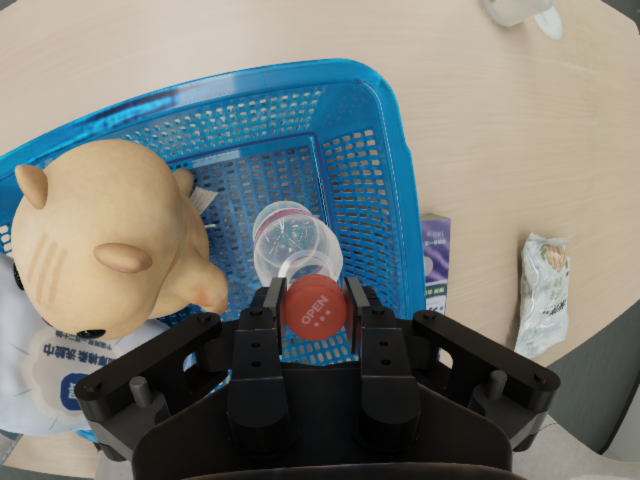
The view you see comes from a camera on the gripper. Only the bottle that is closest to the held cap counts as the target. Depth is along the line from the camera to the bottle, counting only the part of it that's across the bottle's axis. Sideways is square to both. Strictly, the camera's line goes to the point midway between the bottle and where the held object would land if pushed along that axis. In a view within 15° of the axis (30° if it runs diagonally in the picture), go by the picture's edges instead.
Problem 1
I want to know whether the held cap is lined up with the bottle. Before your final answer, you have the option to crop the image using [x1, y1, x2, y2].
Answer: [260, 220, 390, 350]
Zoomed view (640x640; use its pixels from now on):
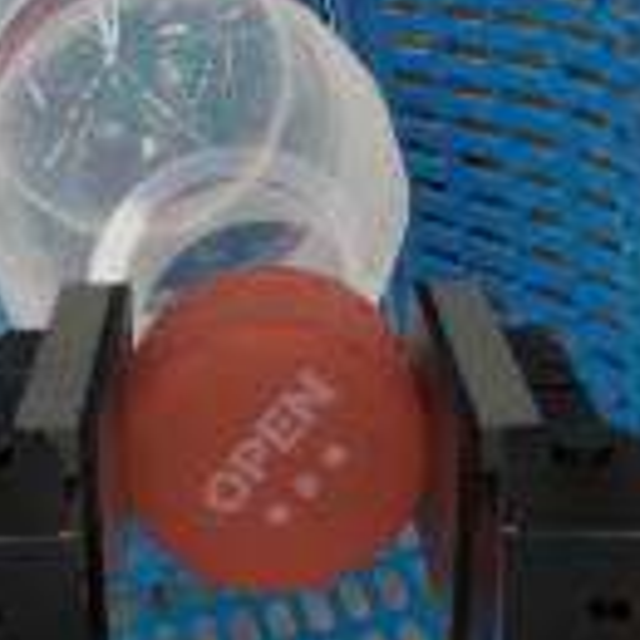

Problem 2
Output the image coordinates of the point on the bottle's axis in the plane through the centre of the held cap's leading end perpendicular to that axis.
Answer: [266, 352]

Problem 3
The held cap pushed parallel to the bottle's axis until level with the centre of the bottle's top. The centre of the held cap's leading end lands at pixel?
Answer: [240, 339]

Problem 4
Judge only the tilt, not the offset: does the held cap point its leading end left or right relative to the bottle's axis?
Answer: Right

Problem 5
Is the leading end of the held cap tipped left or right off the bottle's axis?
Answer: Right

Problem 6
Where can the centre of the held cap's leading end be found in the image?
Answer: [270, 403]

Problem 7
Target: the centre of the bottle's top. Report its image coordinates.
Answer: [236, 292]

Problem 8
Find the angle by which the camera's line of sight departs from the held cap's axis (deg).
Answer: 23°

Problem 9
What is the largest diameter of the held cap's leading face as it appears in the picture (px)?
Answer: 292 px

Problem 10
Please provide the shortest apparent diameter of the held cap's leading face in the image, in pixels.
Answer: 267 px

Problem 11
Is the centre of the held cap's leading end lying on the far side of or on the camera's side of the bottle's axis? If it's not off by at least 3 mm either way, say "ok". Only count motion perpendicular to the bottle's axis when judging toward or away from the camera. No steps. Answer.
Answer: Far side

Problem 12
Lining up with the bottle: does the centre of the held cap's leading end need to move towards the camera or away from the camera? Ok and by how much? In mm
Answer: Towards, 5 mm

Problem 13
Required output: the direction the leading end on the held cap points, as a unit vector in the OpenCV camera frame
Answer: [-0.03, -0.20, 0.98]

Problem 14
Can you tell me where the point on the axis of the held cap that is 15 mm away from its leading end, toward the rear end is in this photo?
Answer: [273, 467]

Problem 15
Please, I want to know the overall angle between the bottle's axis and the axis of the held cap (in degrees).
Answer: 9°
